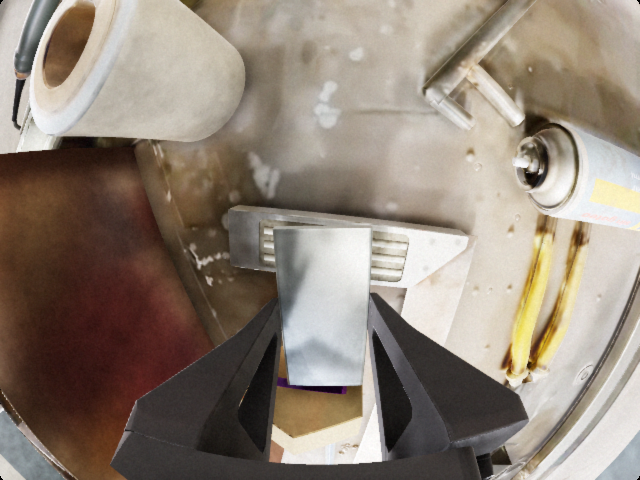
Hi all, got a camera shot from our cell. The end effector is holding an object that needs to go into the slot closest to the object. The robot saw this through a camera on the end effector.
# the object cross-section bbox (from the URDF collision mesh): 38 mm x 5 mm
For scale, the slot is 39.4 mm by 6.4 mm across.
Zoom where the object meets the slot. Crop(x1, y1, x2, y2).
crop(140, 170, 430, 460)
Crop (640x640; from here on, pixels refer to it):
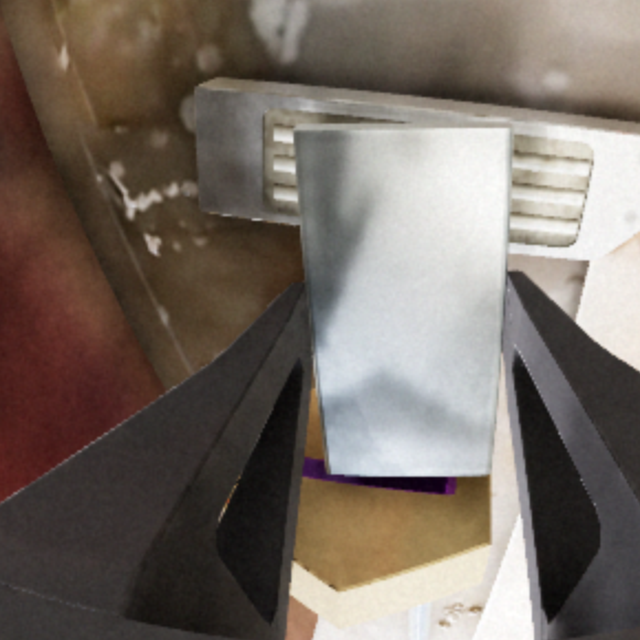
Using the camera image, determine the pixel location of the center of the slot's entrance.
[365, 476]
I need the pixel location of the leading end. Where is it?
[408, 468]
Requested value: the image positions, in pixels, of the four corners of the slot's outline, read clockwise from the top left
[289, 455], [448, 475], [447, 494], [282, 472]
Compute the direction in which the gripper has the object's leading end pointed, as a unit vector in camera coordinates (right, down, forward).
[0.02, 0.96, 0.27]
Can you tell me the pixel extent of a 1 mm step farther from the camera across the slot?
2.9
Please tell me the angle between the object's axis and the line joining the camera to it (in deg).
44
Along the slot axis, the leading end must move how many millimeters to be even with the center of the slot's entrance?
6 mm
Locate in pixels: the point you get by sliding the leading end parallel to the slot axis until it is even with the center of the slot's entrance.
[407, 485]
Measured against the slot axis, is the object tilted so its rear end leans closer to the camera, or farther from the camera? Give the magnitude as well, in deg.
1° closer
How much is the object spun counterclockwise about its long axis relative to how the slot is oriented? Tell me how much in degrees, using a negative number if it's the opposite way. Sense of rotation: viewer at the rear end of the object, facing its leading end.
5
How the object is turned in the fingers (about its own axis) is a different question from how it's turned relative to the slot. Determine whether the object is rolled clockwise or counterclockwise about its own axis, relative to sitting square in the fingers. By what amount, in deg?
1° clockwise
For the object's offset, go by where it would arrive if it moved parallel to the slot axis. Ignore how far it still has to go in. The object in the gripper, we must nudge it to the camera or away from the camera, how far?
Away from the camera, 3 mm.
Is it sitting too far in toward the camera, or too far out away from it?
Too far in toward the camera
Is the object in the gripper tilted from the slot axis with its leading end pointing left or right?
right
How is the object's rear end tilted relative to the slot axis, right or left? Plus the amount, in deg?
4° left
